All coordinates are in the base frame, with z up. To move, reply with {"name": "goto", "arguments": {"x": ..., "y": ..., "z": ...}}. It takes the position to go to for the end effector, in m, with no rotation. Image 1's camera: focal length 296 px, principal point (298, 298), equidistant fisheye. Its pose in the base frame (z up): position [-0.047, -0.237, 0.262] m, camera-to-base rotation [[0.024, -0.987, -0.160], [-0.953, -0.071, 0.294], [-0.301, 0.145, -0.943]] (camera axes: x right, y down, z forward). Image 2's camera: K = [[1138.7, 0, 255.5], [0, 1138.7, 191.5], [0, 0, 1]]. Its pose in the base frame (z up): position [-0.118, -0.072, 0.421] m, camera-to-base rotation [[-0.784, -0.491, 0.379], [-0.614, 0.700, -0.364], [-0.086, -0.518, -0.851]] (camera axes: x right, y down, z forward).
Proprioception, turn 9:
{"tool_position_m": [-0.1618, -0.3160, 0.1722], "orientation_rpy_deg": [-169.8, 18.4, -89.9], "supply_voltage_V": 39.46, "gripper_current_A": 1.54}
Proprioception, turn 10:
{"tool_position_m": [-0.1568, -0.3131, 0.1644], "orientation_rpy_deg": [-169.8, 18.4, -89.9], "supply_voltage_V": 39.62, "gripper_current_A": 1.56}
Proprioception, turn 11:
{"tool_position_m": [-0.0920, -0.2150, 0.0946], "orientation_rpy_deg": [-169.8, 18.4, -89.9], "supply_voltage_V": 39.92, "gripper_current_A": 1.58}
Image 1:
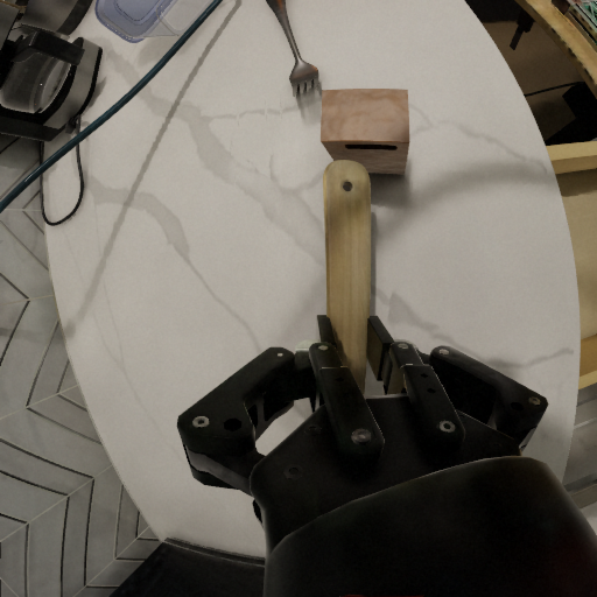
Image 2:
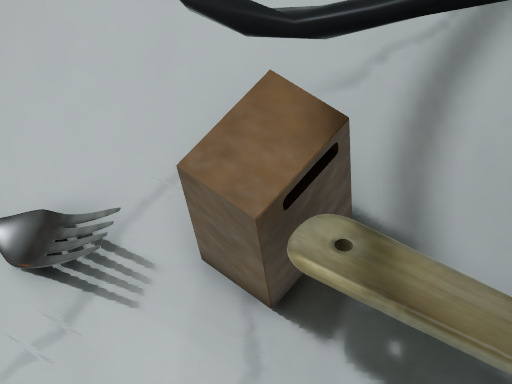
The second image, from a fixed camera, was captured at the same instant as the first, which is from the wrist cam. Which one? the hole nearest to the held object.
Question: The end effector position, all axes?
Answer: [-0.0920, -0.2150, 0.0946]

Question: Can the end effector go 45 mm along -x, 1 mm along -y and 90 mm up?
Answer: {"name": "goto", "arguments": {"x": -0.1370, "y": -0.2160, "z": 0.1846}}
